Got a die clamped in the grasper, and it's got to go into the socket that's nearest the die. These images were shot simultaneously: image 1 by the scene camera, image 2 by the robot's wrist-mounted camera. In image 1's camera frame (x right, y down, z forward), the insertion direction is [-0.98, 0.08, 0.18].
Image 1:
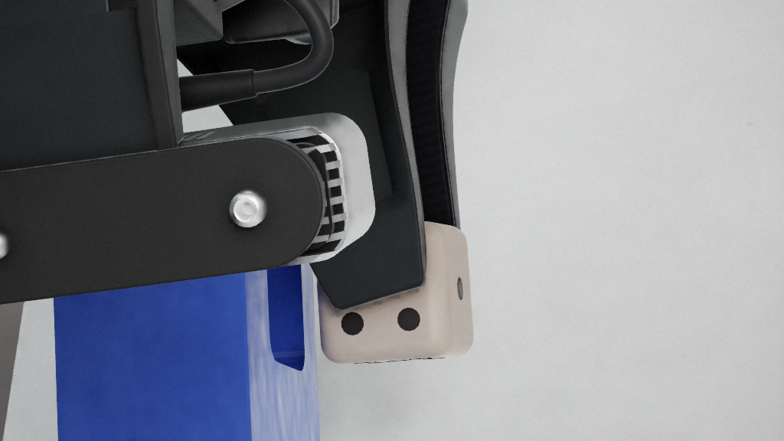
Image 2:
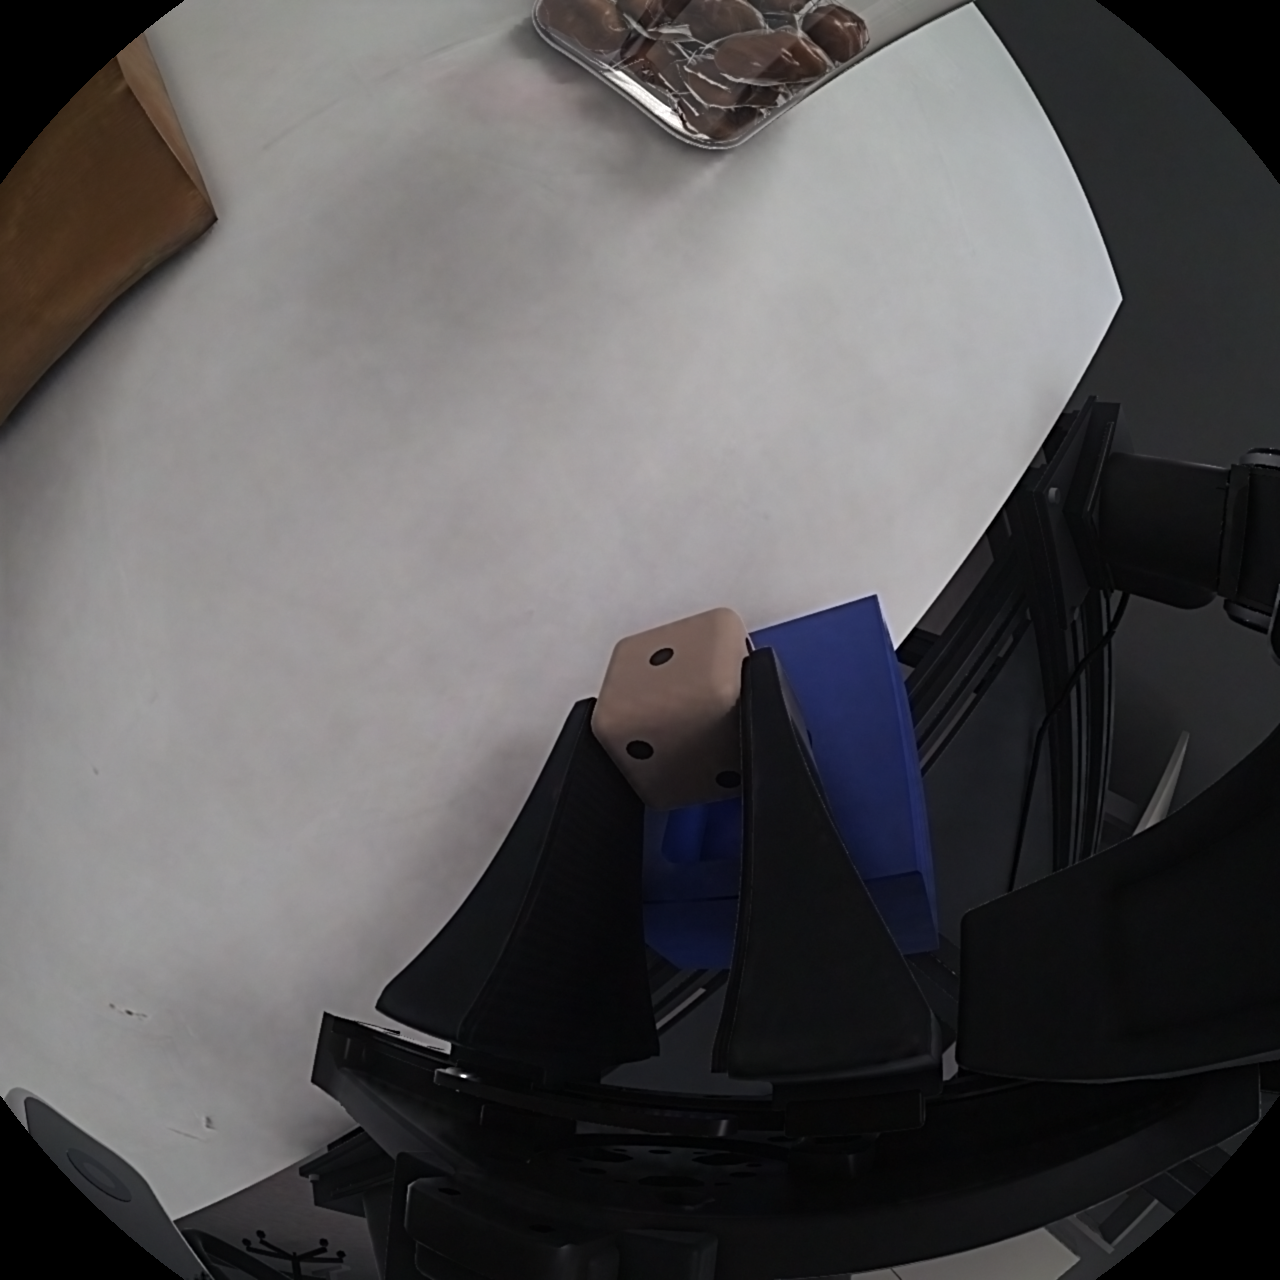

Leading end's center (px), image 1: (330, 298)
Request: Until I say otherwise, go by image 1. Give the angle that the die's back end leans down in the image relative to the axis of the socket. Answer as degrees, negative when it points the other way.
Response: 0
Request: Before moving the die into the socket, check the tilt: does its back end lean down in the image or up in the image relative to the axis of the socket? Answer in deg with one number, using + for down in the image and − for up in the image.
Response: 0
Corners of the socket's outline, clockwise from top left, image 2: (684, 750), (812, 721), (809, 847), (656, 865)
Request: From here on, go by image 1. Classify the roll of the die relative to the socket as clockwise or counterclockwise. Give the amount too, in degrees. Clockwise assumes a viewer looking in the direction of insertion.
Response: Counterclockwise, 5°
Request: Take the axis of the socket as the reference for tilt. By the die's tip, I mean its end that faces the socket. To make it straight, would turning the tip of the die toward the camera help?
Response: Yes
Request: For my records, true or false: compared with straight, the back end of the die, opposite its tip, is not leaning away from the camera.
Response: True
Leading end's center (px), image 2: (717, 757)
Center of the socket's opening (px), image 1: (285, 288)
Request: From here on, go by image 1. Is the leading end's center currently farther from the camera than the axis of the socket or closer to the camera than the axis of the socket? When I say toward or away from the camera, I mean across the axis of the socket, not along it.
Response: Farther
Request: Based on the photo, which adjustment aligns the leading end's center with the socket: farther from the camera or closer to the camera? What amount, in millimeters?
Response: Closer, 1 mm
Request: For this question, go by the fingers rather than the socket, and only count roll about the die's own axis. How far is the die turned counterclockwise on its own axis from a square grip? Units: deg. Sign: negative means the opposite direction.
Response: 2
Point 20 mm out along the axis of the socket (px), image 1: (371, 282)
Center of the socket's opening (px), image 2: (738, 792)
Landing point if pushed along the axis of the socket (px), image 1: (287, 301)
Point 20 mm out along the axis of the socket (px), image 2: (701, 736)
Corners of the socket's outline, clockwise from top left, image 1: (263, 200), (299, 222), (305, 373), (270, 359)
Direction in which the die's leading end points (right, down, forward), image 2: [0.44, 0.77, 0.47]
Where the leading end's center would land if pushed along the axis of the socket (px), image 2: (734, 784)
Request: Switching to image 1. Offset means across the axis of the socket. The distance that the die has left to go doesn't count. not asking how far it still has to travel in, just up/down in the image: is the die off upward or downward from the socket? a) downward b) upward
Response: a
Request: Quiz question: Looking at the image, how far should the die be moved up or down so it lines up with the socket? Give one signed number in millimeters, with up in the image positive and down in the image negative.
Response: +3 mm
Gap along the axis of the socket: 10 mm
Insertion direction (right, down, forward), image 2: [0.49, 0.75, 0.44]
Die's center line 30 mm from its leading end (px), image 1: (459, 288)
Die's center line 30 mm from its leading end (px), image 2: (661, 657)
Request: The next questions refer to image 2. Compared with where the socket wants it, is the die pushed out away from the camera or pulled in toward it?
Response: Pushed out
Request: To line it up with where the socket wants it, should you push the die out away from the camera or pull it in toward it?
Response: Pull in
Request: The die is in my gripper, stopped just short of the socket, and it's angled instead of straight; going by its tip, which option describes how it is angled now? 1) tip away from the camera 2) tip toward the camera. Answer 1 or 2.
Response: 1
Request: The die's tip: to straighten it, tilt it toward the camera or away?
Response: Toward, by 2°.
